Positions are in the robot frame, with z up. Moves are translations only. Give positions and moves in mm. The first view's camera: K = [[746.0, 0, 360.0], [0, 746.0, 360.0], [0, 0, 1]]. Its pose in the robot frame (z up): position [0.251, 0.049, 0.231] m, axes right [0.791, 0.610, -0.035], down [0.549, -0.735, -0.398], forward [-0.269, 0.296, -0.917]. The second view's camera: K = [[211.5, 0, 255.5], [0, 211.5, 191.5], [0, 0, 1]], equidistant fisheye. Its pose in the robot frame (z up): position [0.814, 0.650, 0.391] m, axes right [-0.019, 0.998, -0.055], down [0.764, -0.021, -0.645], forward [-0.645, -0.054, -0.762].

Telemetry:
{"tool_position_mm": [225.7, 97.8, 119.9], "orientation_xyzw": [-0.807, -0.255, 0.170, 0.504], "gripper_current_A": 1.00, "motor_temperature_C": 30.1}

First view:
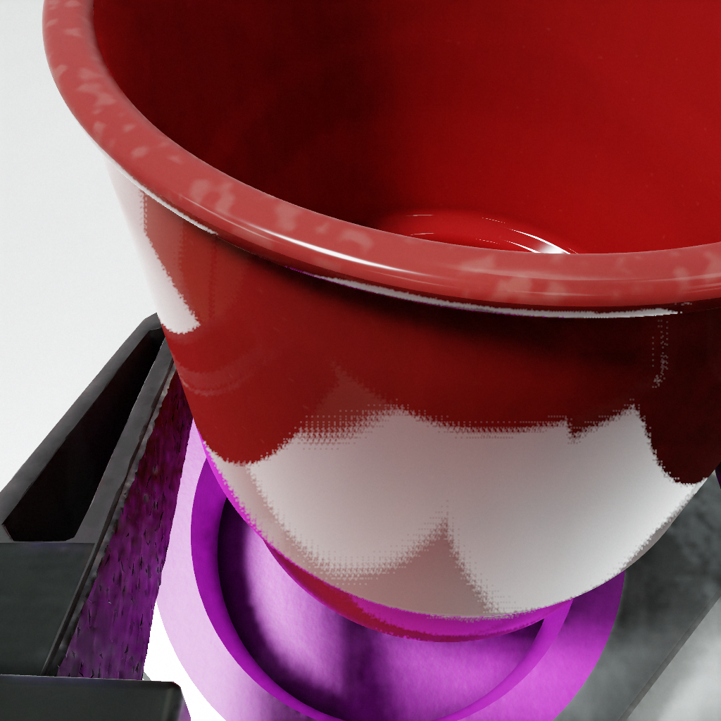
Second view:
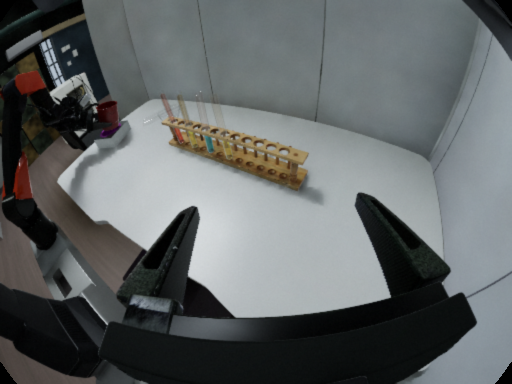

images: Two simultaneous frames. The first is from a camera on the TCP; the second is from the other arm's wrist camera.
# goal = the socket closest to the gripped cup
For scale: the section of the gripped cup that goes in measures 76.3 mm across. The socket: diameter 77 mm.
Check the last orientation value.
[-0.807, -0.255, 0.170, 0.504]
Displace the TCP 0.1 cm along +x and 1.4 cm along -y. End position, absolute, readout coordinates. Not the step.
[226.7, 83.8, 119.9]
